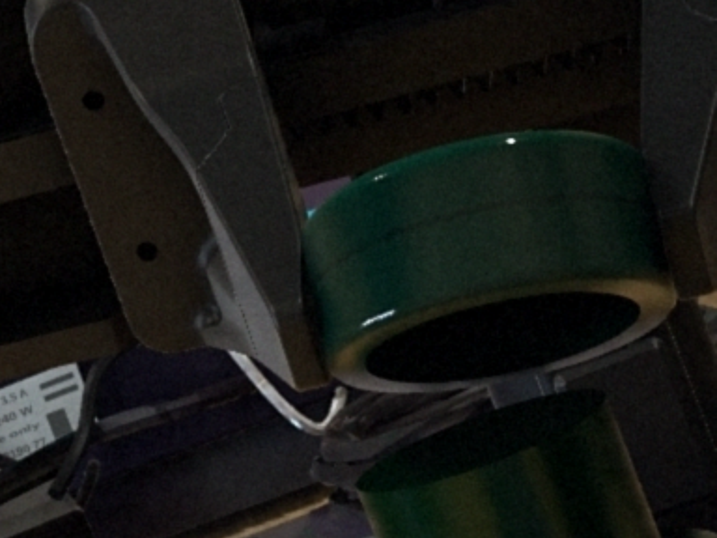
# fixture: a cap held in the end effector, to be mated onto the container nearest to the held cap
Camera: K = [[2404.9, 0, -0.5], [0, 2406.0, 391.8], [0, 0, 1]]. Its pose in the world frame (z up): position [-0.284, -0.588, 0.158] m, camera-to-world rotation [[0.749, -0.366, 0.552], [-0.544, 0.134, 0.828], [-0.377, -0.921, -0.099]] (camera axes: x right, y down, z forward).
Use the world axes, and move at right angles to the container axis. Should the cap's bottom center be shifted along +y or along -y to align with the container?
+y
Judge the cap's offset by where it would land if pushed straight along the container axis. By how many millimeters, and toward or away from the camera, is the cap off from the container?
10 mm toward the camera.
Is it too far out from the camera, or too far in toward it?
Too far in toward the camera, 10 mm.
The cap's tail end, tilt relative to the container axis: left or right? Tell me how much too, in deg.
Right, 9 deg
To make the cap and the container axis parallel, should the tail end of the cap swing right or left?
Left
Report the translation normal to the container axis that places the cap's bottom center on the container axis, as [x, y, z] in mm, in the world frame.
[2.1, 11.4, 0.0]
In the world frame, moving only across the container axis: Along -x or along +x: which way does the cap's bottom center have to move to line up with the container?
+x
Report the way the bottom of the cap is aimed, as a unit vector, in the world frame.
[-0.39, -0.18, -0.90]
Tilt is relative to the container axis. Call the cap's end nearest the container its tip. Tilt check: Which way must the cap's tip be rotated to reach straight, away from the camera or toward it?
The tip must be rotated 24° away from the camera.
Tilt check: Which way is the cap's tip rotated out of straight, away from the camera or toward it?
The tip is rotated 24° toward the camera.
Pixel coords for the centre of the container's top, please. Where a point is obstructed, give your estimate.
[478, 440]
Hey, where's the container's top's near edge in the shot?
[486, 465]
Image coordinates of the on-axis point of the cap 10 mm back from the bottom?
[483, 257]
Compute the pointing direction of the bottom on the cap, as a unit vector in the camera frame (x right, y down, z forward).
[0.14, 0.95, -0.28]
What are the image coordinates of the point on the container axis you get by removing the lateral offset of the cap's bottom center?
[443, 348]
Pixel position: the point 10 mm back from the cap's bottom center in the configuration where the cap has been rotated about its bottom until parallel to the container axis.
[469, 257]
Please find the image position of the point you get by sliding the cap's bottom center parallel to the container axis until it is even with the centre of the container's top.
[538, 435]
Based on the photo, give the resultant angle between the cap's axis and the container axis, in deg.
26 deg
